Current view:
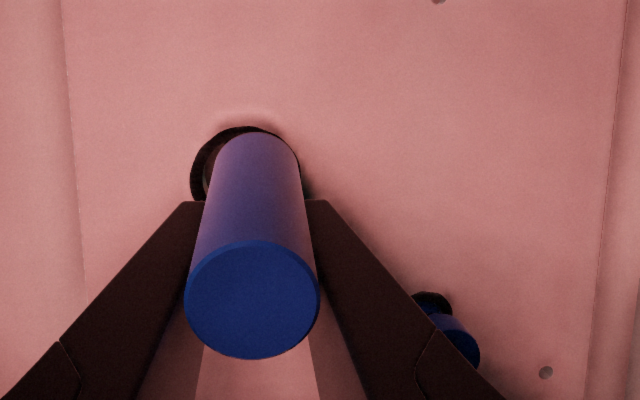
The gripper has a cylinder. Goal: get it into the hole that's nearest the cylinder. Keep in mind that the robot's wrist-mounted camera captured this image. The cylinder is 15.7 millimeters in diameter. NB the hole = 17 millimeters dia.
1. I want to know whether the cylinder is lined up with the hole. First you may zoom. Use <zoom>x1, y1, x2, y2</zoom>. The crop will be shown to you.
<zoom>120, 30, 390, 300</zoom>
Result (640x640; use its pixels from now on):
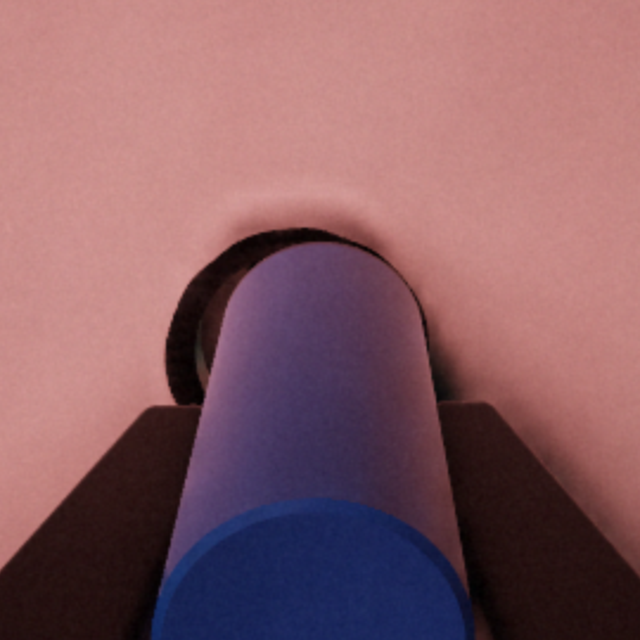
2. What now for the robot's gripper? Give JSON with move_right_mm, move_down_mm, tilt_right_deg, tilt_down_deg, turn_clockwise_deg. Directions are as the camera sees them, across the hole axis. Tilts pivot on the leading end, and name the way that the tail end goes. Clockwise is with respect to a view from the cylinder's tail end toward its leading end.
{"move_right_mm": -2.1, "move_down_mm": 3.0, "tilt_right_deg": 1, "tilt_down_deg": -7, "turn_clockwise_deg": 0}
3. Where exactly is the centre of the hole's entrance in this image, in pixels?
x=297, y=354
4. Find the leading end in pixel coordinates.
x=323, y=337
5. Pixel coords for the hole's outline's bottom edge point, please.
x=300, y=453
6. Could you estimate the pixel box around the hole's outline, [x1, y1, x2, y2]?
[194, 254, 399, 452]
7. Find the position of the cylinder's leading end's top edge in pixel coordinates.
x=320, y=239
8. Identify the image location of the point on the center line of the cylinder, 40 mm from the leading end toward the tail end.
x=316, y=564
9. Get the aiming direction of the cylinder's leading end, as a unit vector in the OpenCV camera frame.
[-0.08, -0.35, 0.93]
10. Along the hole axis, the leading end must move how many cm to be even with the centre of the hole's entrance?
Hard to tell when looking along the axis: about 0.5 to 1.8 cm. A look from the side would help.
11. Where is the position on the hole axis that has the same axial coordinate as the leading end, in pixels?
x=297, y=375
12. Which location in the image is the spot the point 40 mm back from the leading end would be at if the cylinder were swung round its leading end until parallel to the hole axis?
x=333, y=479
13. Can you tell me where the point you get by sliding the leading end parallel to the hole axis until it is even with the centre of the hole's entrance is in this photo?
x=321, y=318
